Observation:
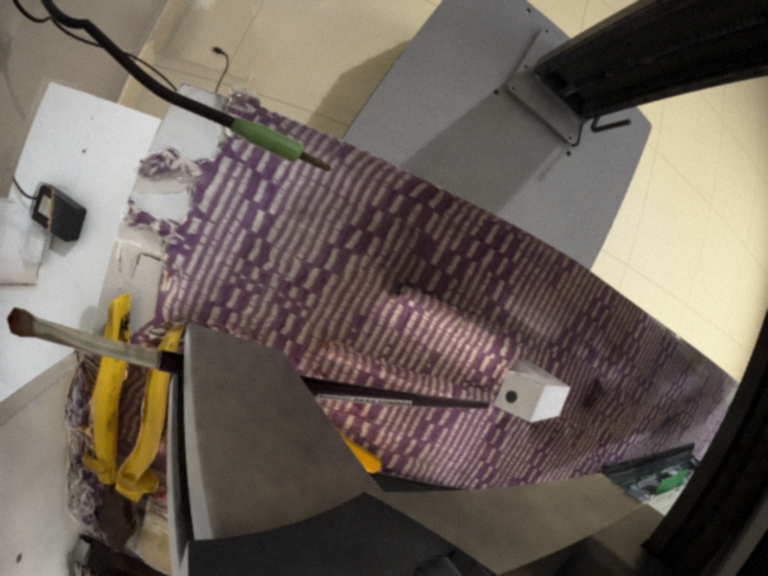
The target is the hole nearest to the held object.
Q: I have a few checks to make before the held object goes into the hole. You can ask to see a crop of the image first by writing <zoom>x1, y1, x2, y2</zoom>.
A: <zoom>440, 360, 540, 460</zoom>
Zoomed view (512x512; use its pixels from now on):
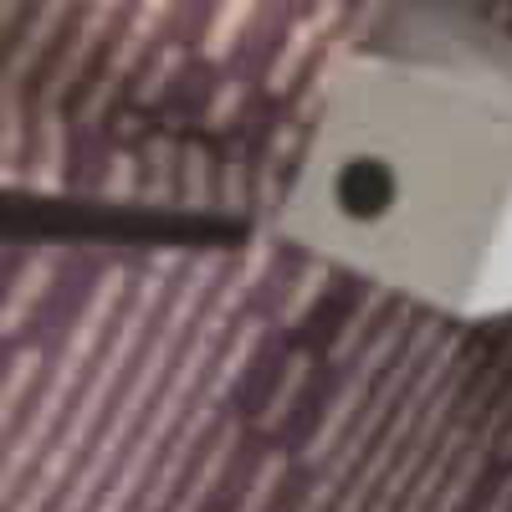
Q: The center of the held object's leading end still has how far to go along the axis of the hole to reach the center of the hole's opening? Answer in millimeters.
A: 12 mm
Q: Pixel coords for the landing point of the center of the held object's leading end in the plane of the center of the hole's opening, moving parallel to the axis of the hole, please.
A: x=293, y=230
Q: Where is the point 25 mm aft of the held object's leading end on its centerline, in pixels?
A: x=83, y=222
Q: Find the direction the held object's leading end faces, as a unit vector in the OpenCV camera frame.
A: [0.71, 0.27, 0.65]
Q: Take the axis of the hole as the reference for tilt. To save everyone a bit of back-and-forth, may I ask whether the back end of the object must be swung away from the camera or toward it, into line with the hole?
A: Toward
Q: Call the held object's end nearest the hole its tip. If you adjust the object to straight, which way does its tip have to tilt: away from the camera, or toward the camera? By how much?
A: Away from the camera, 6.2 degrees
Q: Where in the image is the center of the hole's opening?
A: x=364, y=188
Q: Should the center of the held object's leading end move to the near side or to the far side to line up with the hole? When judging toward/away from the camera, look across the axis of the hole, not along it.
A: Near side
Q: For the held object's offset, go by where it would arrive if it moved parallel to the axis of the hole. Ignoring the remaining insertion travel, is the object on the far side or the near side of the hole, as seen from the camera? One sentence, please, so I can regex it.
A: It is on the far side.
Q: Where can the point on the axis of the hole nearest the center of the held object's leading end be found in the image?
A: x=318, y=189
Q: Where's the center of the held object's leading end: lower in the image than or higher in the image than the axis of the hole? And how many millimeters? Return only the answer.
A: Lower, 4 mm
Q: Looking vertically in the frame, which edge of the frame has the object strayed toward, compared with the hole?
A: The bottom edge
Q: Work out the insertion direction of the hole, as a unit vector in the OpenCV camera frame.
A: [0.63, 0.25, 0.73]
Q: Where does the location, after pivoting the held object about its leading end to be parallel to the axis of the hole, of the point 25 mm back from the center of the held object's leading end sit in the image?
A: x=112, y=237
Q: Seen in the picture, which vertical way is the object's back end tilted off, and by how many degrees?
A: Up, 2.7°
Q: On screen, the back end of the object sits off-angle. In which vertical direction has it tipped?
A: Up
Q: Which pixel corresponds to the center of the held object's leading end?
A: x=243, y=232
